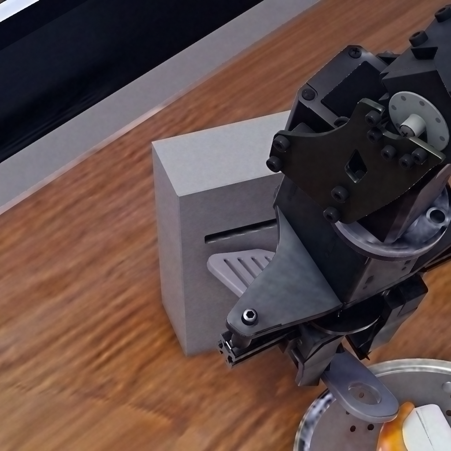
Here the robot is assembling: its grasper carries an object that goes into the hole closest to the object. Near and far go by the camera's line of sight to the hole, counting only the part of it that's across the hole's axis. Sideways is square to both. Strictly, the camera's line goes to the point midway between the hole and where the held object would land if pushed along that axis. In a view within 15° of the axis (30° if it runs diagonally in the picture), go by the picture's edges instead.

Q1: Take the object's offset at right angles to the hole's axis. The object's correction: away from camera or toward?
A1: Toward the camera.
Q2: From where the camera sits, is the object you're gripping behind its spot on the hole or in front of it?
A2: Behind
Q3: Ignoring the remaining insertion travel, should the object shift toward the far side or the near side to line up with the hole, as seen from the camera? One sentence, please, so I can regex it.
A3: It should shift toward the near side.
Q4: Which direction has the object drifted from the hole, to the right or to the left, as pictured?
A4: It has drifted to the left.
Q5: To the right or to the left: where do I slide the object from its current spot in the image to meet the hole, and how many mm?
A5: To the right, 9.9 mm
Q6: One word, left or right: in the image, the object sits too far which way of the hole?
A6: left
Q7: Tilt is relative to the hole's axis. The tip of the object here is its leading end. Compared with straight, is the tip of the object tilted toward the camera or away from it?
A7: The tip is tilted 5° toward the camera.
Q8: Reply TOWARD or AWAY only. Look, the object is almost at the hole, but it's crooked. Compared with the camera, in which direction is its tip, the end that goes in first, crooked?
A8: TOWARD
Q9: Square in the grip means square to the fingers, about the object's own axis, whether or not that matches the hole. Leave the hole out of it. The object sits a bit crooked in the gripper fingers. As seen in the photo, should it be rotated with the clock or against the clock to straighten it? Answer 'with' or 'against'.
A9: against
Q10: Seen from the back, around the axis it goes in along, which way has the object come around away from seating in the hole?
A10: Clockwise
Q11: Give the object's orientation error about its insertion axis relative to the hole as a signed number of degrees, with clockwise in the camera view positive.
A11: 24°
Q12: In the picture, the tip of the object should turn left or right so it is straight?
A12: right
